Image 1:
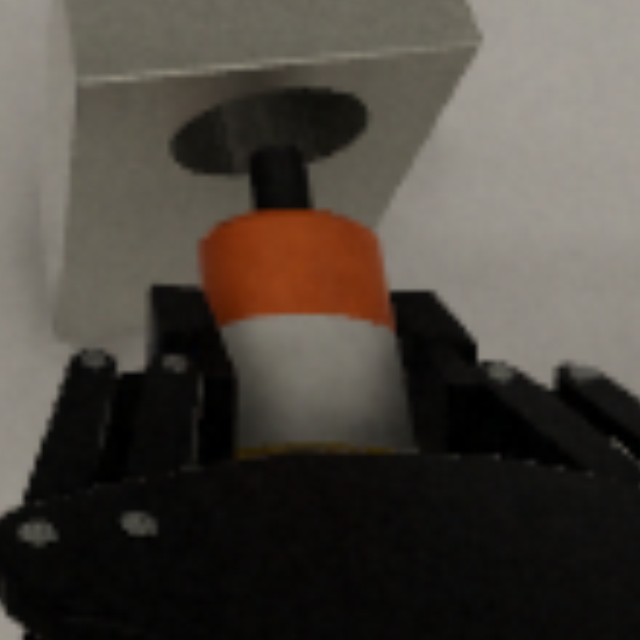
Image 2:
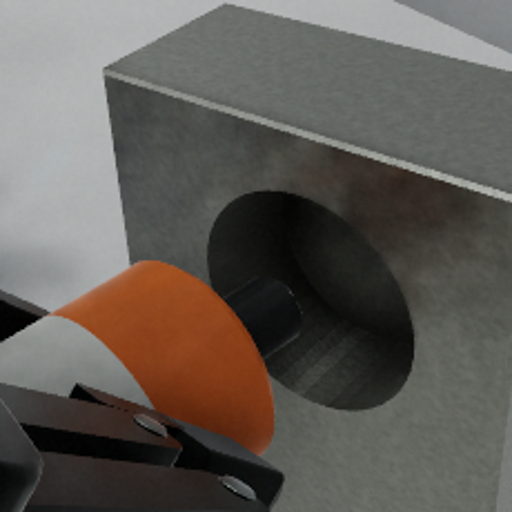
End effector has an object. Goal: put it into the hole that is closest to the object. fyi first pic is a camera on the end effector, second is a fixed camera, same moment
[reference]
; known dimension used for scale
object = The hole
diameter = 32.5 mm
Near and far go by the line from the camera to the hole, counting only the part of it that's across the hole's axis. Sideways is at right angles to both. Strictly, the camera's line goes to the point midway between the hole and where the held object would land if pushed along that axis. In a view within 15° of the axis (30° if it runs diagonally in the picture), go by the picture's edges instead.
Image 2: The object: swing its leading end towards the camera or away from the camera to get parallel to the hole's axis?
Away
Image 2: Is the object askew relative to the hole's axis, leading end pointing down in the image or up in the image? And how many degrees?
Down, 5 degrees
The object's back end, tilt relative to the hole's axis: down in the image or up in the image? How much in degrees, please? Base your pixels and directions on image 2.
Up, 5 degrees
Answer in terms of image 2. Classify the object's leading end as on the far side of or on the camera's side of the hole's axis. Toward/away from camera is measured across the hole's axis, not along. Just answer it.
Camera's side
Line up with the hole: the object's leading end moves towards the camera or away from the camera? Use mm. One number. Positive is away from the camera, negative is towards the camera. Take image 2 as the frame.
1.8
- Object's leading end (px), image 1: [276, 155]
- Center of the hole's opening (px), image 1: [269, 135]
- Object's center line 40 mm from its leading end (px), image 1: [311, 433]
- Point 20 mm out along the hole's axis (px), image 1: [302, 258]
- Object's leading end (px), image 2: [279, 304]
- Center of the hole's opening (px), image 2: [304, 305]
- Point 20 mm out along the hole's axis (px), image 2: [204, 389]
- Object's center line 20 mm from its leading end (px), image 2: [158, 385]
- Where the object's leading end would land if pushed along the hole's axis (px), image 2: [301, 286]
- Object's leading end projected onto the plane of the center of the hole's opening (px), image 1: [268, 128]
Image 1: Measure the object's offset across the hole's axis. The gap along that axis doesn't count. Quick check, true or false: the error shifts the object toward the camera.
True
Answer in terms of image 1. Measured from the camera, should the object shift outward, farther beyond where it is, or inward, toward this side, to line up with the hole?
Outward
